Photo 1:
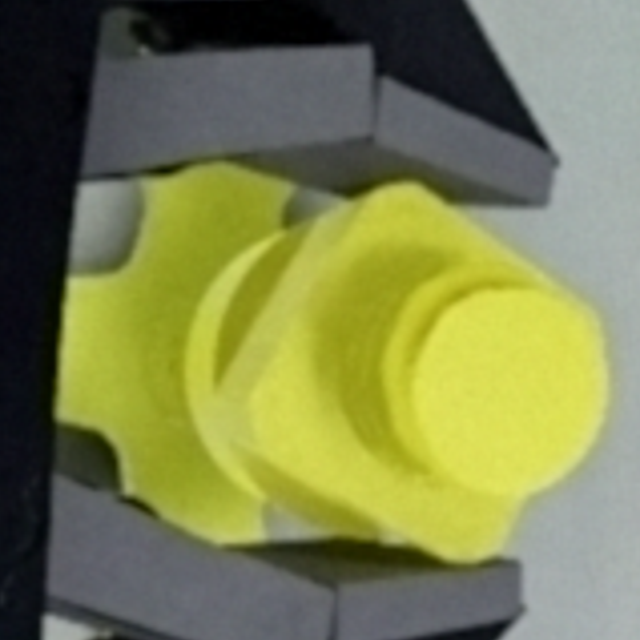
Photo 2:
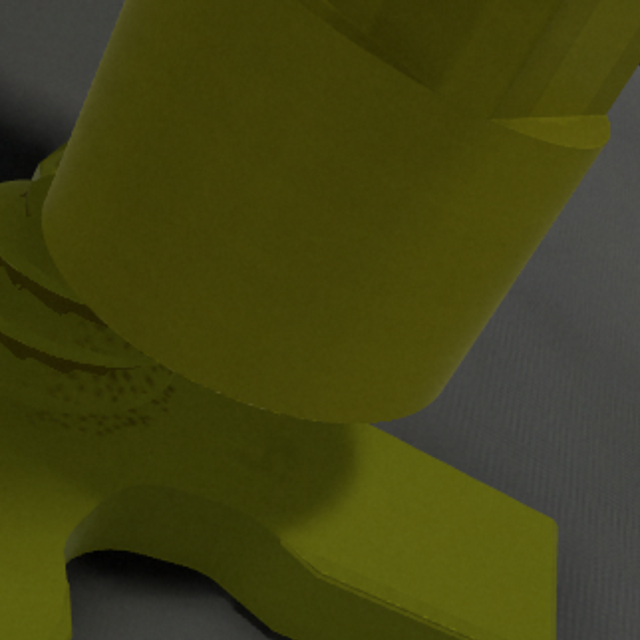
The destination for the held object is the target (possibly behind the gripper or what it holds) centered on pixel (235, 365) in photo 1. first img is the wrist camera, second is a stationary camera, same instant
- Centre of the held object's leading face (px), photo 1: (319, 371)
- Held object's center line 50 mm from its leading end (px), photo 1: (402, 374)
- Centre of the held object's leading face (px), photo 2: (268, 288)
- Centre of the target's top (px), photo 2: (135, 239)
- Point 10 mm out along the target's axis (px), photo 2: (179, 162)
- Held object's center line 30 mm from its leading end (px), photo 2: (398, 45)
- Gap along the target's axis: 0.24 cm
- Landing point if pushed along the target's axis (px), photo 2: (257, 304)
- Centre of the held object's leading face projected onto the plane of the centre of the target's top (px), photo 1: (315, 370)

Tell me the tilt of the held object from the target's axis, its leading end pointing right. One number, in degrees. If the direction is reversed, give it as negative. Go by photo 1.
4

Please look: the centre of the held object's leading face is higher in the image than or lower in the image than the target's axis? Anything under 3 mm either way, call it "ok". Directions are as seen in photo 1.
ok

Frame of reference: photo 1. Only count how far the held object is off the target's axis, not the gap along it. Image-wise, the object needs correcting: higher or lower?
Higher
